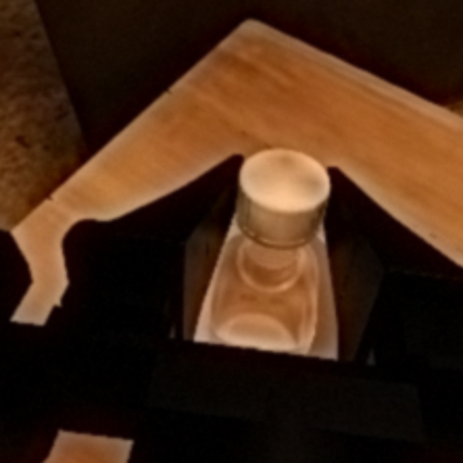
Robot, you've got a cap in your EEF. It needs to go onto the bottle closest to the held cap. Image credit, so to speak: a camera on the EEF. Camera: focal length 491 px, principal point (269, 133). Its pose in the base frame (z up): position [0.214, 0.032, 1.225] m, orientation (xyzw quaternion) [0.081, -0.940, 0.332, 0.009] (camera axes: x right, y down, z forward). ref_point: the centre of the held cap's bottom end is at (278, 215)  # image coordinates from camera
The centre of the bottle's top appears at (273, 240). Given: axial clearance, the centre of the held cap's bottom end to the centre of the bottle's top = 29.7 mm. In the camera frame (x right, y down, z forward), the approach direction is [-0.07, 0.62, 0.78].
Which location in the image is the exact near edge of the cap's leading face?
(272, 249)
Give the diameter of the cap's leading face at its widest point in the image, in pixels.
88
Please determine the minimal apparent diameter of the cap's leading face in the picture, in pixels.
64
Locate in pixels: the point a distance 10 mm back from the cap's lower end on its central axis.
(281, 196)
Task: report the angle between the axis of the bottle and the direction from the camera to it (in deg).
27
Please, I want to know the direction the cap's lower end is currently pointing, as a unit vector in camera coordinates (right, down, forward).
[-0.10, 0.79, 0.60]
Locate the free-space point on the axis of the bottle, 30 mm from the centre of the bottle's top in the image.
(279, 204)
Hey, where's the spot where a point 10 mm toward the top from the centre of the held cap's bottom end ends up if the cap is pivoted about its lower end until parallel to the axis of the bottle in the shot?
(281, 201)
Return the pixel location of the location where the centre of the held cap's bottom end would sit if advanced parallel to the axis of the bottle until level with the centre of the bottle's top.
(272, 250)
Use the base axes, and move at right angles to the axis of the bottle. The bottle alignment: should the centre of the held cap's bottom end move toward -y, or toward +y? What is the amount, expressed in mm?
5 mm -y
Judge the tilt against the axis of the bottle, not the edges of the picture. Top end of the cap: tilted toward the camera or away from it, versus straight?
Away
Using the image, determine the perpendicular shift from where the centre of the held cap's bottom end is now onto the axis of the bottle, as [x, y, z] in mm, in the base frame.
[0.3, -4.6, 0.0]
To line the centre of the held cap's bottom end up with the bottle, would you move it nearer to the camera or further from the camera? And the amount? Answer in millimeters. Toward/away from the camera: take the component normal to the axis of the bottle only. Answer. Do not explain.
5 mm further
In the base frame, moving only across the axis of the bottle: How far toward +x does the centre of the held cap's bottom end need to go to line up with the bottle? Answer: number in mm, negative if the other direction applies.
0
